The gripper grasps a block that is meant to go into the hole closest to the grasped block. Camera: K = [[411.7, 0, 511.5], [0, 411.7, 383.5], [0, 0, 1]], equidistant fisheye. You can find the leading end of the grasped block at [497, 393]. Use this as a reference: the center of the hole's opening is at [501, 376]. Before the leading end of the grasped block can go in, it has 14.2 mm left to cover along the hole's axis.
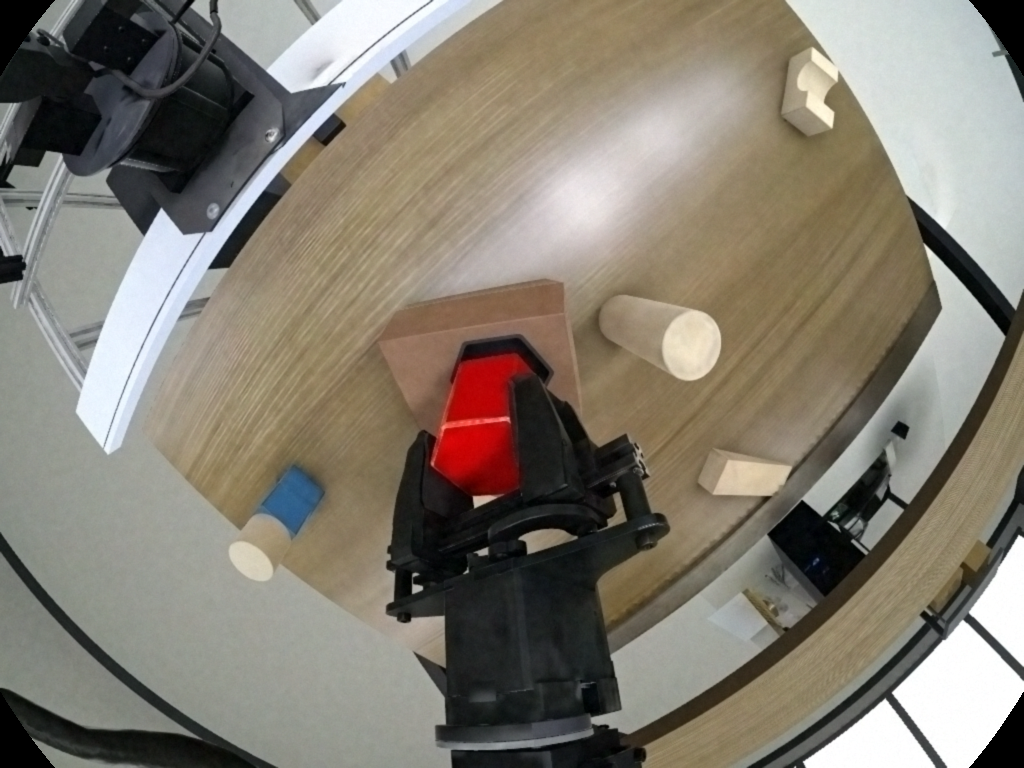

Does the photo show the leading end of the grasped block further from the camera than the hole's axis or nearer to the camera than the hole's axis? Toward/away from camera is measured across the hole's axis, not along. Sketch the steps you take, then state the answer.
Leading end at [497, 393], hole at [501, 376]
Gap along the axis ≈ 14.2 mm
Pushed straight in, it lands at [501, 372]
Its miss has a component of 4.0 px nearer to the camera
Scale that way ≈ 1.73 px/mm
Offset = 4.0 / 1.73 = 2.3 mm
So: Nearer

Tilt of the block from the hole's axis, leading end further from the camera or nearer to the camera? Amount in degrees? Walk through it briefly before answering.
Leading end at [497, 393]
30 mm back along its center line: [489, 442]
If it were straight, that would be at [487, 447]
The difference has a component of 4.5 px nearer to the camera
At about 1.79 px/mm, that's 4.5 / 1.79 = 2.5 mm
Its rear end leans asin(2.5 / 30) = 5° that way, so its leading end points further from the camera
So: Further, 5°

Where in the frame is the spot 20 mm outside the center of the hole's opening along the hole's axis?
[495, 407]

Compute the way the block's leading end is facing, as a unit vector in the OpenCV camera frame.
[0.07, -0.57, 0.82]

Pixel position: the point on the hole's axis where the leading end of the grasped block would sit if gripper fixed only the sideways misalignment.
[497, 397]
